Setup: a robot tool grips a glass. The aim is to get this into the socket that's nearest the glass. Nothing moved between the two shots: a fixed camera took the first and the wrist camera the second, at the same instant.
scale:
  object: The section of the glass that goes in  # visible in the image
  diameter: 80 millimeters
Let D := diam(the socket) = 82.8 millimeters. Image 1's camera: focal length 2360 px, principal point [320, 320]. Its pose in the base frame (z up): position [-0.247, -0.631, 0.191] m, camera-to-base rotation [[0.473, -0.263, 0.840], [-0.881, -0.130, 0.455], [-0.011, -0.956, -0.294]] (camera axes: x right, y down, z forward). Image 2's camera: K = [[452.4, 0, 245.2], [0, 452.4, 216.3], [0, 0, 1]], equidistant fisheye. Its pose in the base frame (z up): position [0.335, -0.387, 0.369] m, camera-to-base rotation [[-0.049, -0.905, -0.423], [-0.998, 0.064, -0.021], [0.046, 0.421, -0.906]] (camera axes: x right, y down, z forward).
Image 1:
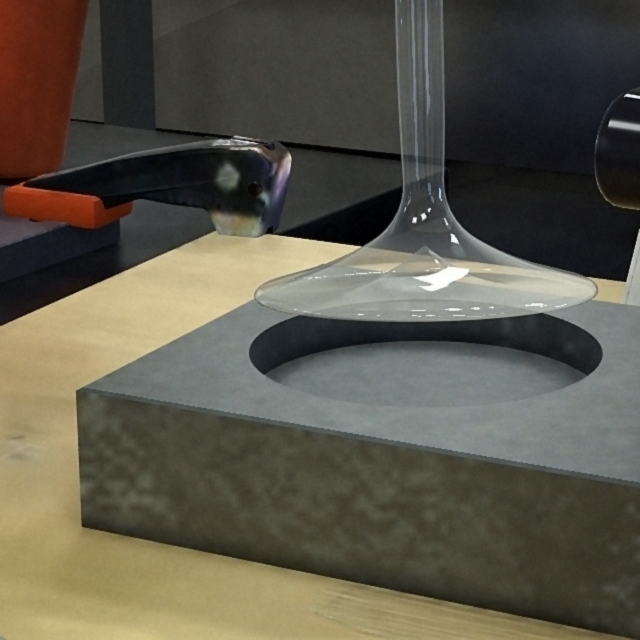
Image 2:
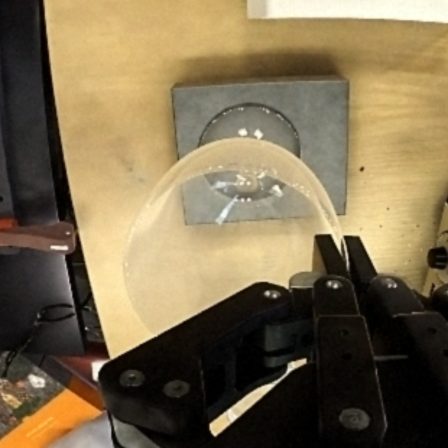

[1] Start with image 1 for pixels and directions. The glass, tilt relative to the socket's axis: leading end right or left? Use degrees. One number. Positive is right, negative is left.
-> 1
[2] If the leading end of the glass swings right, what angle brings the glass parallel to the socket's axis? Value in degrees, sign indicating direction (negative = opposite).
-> -1
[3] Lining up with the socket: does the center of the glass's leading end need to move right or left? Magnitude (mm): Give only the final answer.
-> 0 mm
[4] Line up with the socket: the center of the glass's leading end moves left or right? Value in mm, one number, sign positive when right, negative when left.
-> 0
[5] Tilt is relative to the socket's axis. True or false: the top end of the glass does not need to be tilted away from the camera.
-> True
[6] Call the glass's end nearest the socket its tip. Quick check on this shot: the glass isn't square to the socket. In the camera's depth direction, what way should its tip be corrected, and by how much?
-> Away from the camera, 8°
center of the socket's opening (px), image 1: [425, 349]
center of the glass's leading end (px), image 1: [425, 295]
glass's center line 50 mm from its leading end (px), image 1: [421, 80]
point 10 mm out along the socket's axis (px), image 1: [425, 308]
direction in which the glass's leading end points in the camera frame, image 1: [0.03, 0.99, 0.16]
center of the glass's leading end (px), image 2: [250, 157]
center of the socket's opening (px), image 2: [249, 153]
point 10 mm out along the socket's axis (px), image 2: [250, 157]
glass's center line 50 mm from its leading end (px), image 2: [248, 172]
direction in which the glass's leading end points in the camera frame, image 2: [0.04, -0.32, 0.95]
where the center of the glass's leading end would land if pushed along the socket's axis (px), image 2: [249, 152]
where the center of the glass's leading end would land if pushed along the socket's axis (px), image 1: [425, 349]
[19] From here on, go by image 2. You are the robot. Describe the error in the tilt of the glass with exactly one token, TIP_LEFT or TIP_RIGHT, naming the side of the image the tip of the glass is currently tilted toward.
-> TIP_RIGHT
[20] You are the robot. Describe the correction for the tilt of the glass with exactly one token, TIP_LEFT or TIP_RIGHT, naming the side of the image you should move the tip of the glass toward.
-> TIP_LEFT
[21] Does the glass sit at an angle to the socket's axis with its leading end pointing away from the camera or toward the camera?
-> away
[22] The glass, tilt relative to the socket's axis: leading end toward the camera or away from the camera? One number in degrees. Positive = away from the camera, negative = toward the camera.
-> 7
